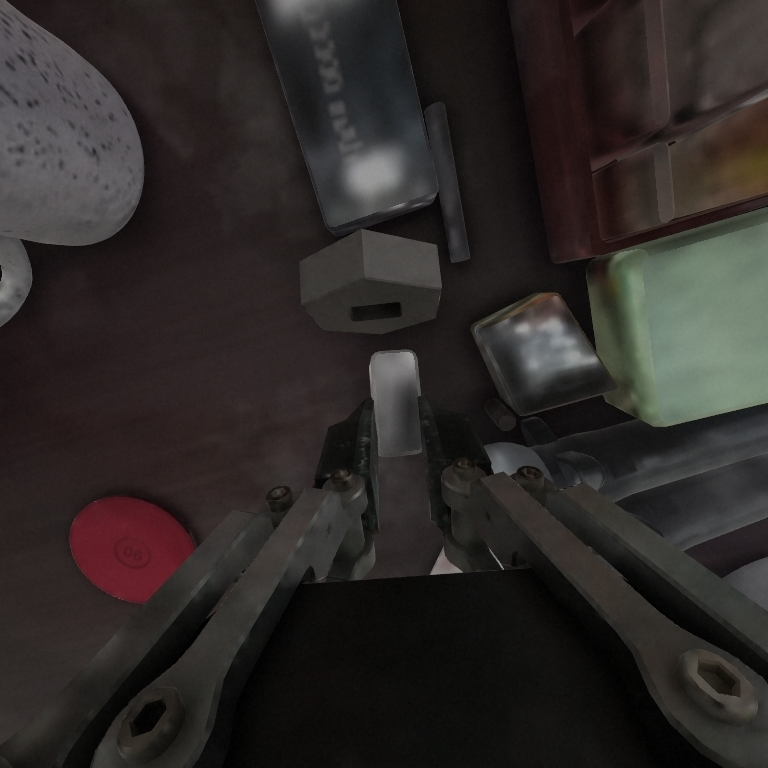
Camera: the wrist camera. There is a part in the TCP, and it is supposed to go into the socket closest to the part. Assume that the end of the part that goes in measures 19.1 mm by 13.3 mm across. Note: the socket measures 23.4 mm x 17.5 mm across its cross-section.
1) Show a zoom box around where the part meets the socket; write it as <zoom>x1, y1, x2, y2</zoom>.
<zoom>270, 270, 490, 490</zoom>
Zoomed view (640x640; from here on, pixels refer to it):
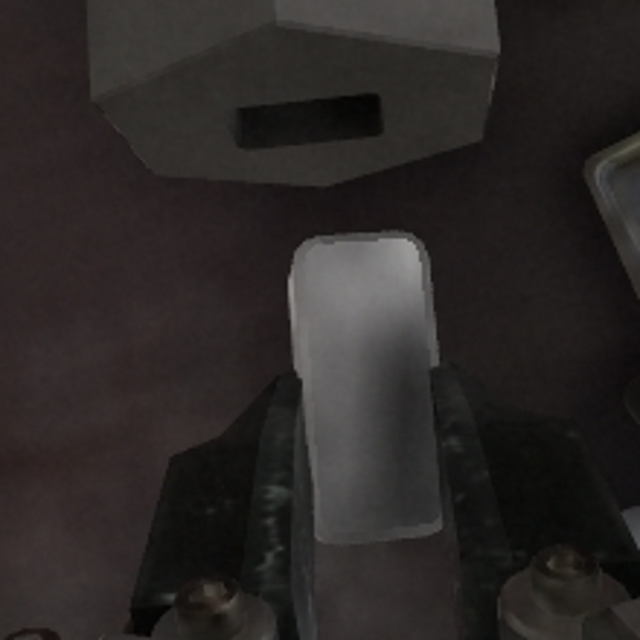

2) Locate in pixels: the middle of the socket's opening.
(305, 123)

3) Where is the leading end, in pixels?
(354, 243)

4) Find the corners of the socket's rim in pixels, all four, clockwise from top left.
(218, 110), (380, 92), (384, 135), (239, 151)

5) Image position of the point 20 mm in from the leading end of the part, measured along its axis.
(366, 381)

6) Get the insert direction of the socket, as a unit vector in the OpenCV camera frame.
[-0.08, -0.98, 0.16]

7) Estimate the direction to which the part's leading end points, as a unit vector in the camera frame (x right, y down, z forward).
[-0.08, -0.98, 0.18]

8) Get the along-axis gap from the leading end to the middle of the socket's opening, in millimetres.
20.3

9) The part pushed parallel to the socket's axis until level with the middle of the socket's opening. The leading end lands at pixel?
(342, 109)

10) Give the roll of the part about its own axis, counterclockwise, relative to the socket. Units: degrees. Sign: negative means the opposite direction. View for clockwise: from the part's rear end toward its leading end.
-10.1

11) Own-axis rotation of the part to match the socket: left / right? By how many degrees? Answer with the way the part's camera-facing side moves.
10.1° left

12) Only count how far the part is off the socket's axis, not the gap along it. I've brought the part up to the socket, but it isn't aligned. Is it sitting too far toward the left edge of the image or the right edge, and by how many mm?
The right edge, 5.7 mm

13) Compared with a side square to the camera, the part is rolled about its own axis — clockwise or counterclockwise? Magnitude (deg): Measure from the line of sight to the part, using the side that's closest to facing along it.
8.0° clockwise

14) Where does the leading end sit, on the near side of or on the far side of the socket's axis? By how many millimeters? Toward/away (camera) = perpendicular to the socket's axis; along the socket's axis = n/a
4.1 mm to the near side

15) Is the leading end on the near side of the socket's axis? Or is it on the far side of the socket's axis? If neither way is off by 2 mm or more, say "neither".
Near side
